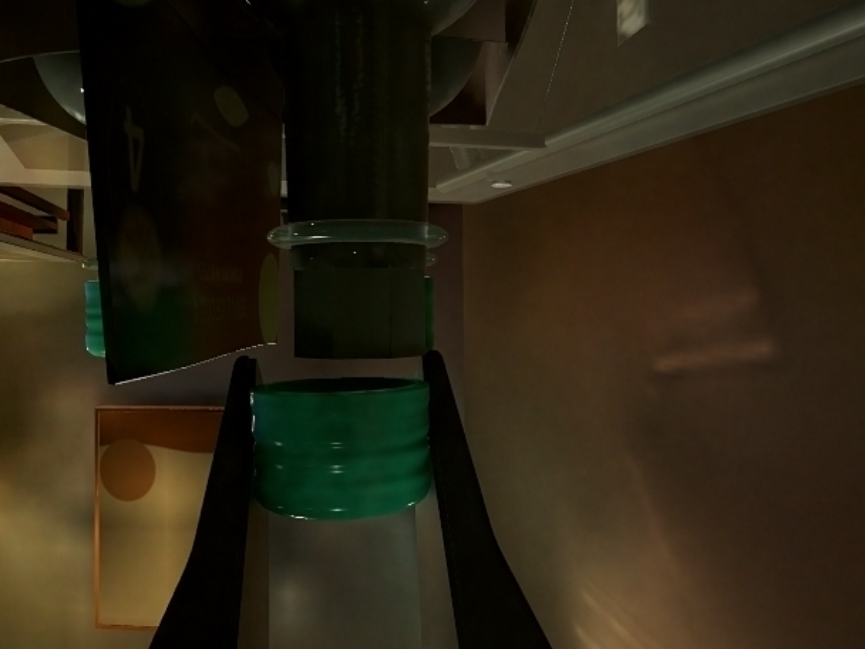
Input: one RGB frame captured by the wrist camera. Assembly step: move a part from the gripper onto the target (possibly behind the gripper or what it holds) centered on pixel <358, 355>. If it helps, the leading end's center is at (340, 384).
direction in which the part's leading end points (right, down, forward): [-0.03, -1.00, 0.02]
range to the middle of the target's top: 11.3 cm
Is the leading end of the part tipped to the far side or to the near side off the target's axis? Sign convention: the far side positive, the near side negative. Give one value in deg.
0
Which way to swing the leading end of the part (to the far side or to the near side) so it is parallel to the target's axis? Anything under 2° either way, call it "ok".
ok
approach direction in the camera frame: [-0.01, -1.00, 0.01]
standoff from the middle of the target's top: 3.9 mm
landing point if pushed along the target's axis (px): (339, 356)
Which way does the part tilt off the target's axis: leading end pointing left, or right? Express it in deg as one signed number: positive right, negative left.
-1
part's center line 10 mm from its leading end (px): (341, 454)
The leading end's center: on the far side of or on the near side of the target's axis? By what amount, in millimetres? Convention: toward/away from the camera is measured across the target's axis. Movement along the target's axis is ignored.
Can't tell exactly from this view: somewhere between 10.0 mm to the near side and 4.0 mm to the far side. A closer look or another angle would help.
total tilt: 1°
